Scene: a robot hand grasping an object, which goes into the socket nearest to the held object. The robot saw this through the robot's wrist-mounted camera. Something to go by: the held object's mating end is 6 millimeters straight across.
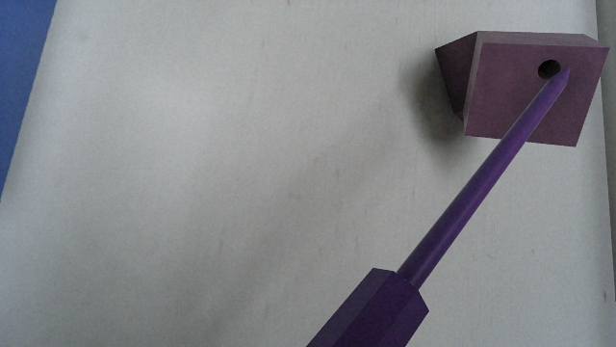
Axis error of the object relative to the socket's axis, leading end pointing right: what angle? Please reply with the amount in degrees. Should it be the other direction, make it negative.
+23

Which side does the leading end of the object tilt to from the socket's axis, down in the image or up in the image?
up

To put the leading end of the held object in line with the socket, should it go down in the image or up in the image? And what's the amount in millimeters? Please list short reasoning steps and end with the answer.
Leading end at [567, 69], socket at [549, 69]
Gap along the axis ≈ 12.4 mm
Pushed straight in, it lands at [560, 62]
Its miss has a component of 8.2 px up in the image
Scale that way ≈ 2.56 px/mm
Offset = 8.2 / 2.56 = 3.2 mm
So: down, 3.2 mm

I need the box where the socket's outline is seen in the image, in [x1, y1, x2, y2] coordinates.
[537, 59, 560, 79]

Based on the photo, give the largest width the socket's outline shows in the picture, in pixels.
24 px

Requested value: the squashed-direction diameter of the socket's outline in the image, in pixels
19 px

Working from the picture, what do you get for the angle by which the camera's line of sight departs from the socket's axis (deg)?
17 deg

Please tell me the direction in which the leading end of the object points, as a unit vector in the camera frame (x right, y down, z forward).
[0.66, -0.54, 0.52]

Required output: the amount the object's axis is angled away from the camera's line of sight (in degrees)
25 deg

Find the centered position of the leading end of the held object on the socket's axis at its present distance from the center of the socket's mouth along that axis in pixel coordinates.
[555, 76]

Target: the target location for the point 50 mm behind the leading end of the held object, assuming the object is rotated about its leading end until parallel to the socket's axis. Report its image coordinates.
[613, 109]
